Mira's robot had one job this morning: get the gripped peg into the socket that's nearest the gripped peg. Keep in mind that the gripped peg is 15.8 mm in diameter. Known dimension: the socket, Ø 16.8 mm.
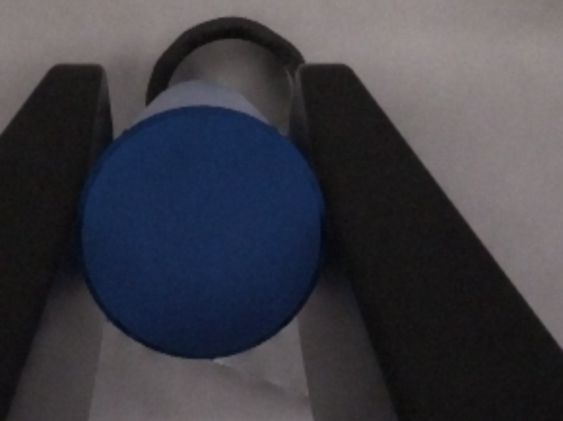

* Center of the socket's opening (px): (231, 104)
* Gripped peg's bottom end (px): (200, 143)
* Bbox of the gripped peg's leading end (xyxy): [136, 79, 264, 208]
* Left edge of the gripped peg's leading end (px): (136, 144)
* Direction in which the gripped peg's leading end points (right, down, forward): [-0.02, 0.03, 1.00]
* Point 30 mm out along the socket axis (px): (245, 165)
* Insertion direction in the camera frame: [-0.02, -0.09, 1.00]
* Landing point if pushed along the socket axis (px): (200, 136)
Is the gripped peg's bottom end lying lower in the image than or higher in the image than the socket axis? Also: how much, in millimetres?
4.2 mm lower
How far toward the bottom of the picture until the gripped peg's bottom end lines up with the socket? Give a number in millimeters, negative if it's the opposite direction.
-4.2
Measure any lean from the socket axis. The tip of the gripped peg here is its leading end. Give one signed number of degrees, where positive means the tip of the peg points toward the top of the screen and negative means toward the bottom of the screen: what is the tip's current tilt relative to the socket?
-7
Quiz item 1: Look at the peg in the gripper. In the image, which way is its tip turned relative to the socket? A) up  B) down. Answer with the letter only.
B
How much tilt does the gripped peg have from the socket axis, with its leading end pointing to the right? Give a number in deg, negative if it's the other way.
0
